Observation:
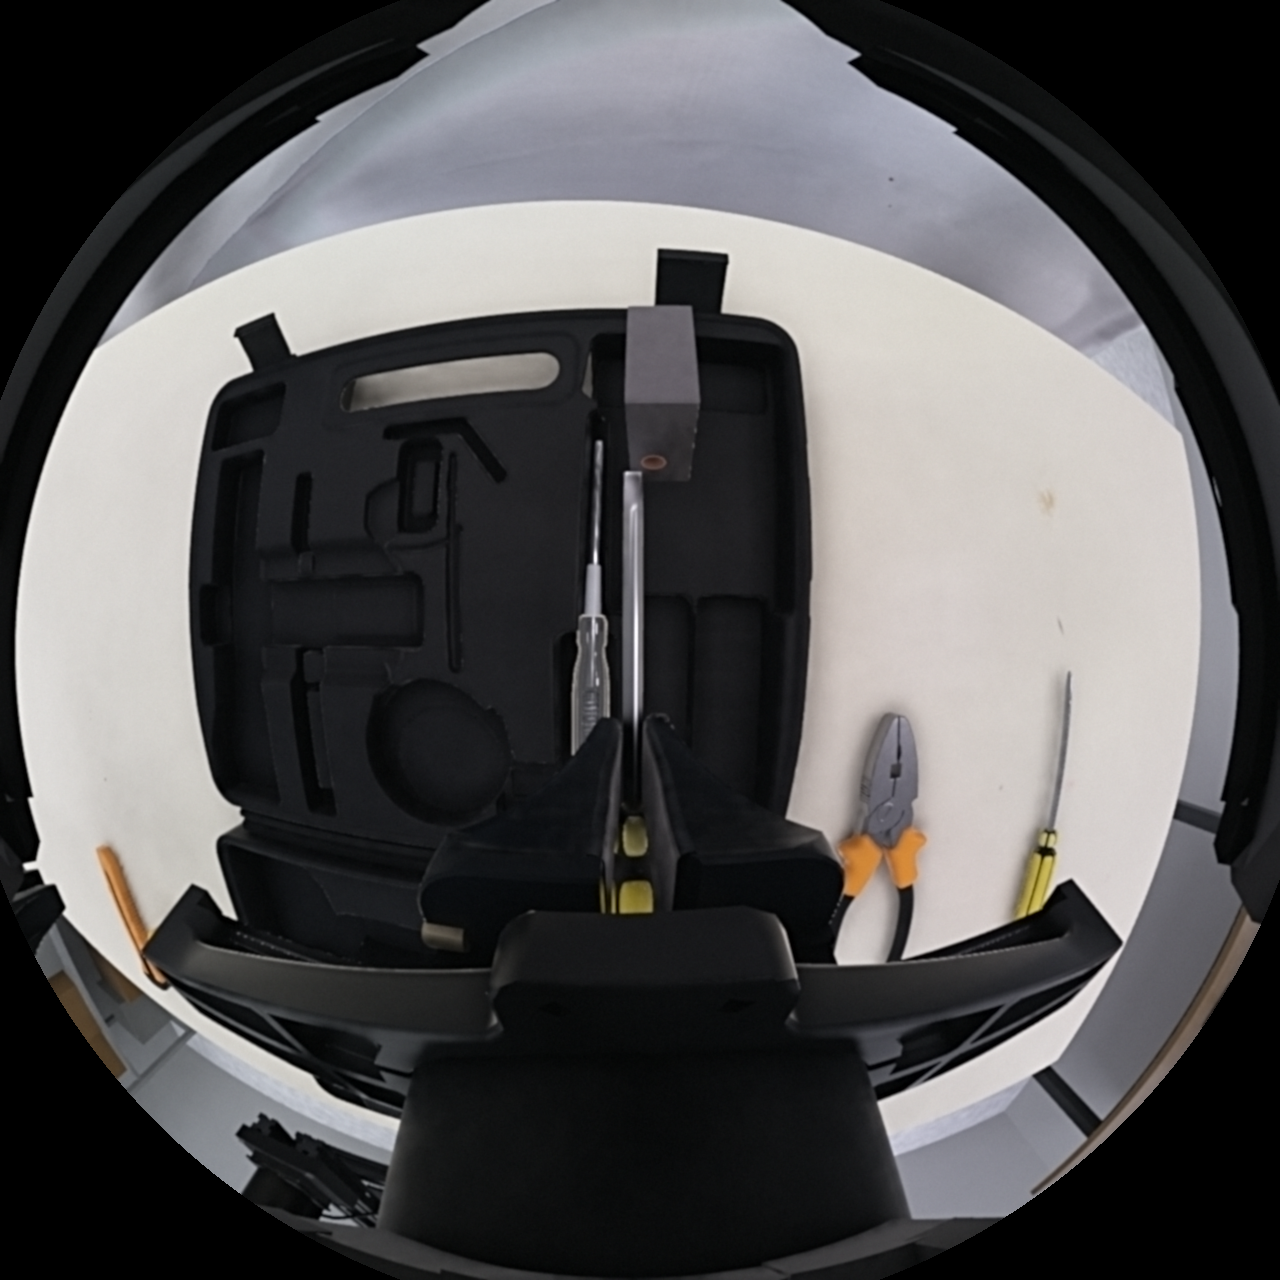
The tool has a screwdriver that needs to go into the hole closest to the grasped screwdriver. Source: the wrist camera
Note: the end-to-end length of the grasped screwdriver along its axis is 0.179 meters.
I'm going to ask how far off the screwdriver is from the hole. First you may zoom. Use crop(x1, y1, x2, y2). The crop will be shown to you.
crop(580, 430, 720, 570)
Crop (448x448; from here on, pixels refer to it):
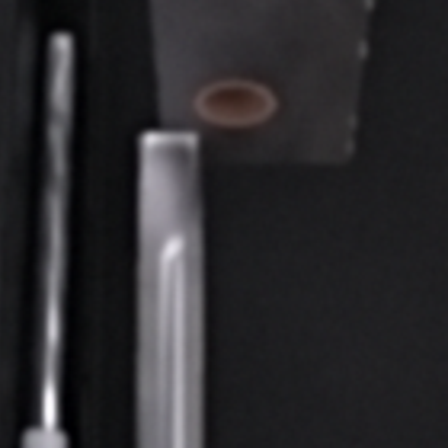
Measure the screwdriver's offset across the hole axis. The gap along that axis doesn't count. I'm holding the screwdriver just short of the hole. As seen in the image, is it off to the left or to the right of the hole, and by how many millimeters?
To the left, 5 mm
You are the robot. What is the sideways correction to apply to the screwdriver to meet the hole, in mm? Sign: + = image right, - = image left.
+5 mm
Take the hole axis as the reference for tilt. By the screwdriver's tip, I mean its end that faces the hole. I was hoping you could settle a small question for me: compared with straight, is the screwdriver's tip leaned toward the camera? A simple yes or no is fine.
Yes
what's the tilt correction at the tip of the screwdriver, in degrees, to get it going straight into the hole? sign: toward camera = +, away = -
-10°
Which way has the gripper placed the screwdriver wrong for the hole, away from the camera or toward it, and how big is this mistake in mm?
Away from the camera, 5 mm.
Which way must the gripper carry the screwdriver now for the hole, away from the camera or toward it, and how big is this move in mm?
Toward the camera, 5 mm.
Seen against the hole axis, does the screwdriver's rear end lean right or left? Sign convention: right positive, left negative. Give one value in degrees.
0
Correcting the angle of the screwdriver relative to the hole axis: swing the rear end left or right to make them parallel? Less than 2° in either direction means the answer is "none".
none
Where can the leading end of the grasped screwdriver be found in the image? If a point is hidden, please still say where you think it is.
(171, 137)
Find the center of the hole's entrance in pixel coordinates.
(235, 104)
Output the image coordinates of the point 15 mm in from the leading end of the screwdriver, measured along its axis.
(170, 304)
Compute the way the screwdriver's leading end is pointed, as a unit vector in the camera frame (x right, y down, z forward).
[0.00, -1.00, 0.03]
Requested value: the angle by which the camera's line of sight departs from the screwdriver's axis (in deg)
68
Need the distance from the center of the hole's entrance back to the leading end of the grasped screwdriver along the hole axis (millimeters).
0
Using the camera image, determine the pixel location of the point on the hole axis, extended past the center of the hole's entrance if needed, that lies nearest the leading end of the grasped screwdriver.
(235, 108)
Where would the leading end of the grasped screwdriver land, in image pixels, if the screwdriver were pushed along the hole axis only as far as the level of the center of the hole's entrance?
(171, 132)
